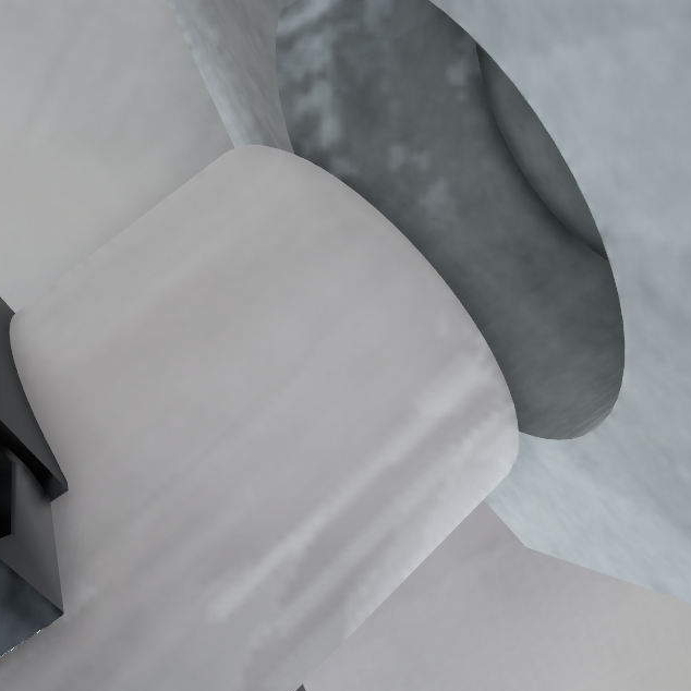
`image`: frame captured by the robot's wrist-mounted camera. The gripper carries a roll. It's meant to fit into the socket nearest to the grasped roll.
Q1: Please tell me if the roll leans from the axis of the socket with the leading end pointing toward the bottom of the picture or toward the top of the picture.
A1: Up
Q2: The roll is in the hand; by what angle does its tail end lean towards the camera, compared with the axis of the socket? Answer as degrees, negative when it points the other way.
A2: +2
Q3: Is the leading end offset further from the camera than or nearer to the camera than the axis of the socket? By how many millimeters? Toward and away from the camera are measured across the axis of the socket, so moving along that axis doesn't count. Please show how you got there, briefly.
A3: Leading end at (366, 319), socket at (426, 233)
Gap along the axis ≈ 4.4 mm
Pushed straight in, it lands at (401, 295)
Its miss has a component of 54.9 px further from the camera
Scale that way ≈ 4.29 px/mm
Offset = 54.9 / 4.29 = 12.8 mm
=> Further, 12.8 mm
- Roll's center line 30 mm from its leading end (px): (129, 530)
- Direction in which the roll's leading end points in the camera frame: [0.71, -0.66, 0.25]
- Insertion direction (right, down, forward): [0.78, -0.57, 0.23]
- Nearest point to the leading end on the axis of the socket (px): (385, 261)
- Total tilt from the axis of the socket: 7°
